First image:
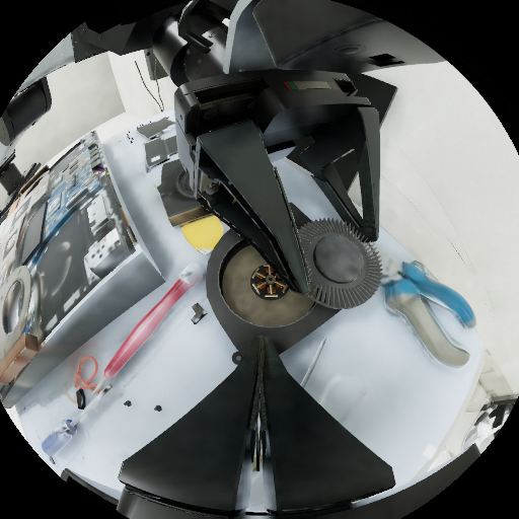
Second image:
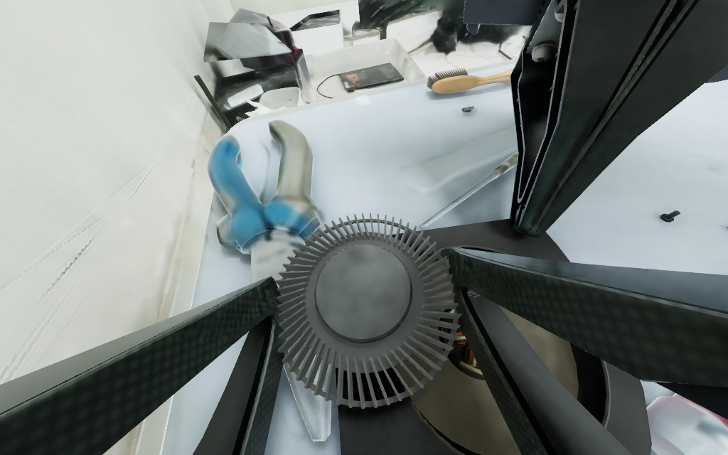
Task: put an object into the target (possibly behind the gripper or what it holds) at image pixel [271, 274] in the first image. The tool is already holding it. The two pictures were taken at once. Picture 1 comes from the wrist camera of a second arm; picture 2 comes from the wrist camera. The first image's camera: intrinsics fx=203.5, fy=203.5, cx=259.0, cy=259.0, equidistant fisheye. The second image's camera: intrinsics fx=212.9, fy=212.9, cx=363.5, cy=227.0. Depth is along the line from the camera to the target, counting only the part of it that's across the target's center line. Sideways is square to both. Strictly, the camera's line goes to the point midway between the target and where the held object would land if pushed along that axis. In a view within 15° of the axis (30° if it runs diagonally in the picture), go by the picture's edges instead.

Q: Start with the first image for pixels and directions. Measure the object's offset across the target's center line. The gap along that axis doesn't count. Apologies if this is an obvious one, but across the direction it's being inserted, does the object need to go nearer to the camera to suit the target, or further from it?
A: nearer

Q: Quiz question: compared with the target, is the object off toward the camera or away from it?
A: Away from it

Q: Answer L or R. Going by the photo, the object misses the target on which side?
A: R

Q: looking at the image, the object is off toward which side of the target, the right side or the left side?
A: the right side
